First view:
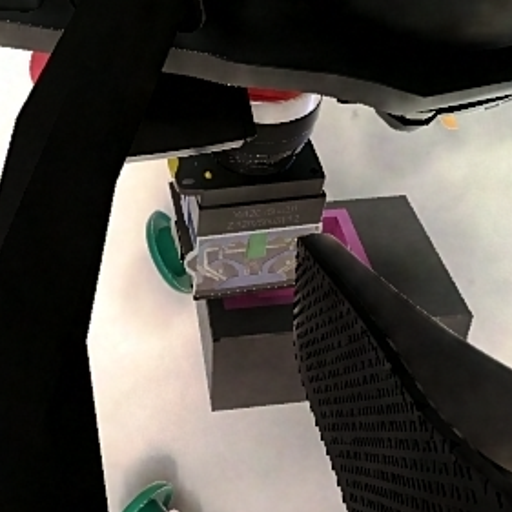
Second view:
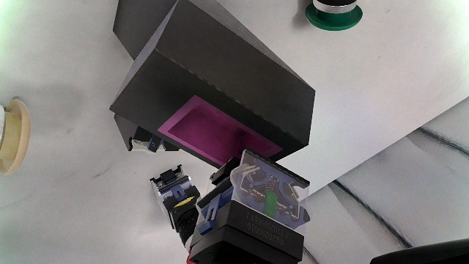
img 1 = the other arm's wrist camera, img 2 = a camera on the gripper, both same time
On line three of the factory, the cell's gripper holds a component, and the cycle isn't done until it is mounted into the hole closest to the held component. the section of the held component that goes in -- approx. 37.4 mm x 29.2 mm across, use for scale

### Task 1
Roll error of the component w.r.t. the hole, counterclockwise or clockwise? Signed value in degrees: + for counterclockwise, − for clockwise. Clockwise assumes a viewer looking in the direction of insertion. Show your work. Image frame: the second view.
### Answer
Across its leading end, its midline runs from (226, 161) to (289, 195)
Matched to the hole, that would run from (227, 159) to (287, 196)
So it's rolled about 4° counterclockwise
Final answer: 4
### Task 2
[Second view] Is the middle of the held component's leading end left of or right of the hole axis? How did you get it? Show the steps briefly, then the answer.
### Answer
Leading end at (258, 178), hole at (218, 139)
Gap along the axis ≈ 15.0 mm
Pushed straight in, it lands at (264, 149)
Its miss has a component of 47.1 px right
Scale that way ≈ 2.23 px/mm
Offset = 47.1 / 2.23 = 21.1 mm
Final answer: right
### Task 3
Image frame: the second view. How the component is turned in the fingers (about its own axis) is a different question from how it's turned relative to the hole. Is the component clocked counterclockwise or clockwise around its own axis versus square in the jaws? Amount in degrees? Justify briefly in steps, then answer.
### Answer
Across its leading end, its midline runs from (226, 161) to (289, 195)
Square in the fingers, that would run from (224, 162) to (290, 194)
So it's rolled about 5° clockwise
Final answer: 5° clockwise
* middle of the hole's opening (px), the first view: (289, 254)
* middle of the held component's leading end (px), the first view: (239, 250)
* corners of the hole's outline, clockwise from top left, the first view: (221, 225), (336, 215), (366, 287), (236, 299)
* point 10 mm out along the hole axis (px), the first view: (292, 231)
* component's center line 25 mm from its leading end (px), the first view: (247, 188)
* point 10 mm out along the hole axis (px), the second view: (213, 157)
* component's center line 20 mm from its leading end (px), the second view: (250, 220)
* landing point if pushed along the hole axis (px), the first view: (237, 287)
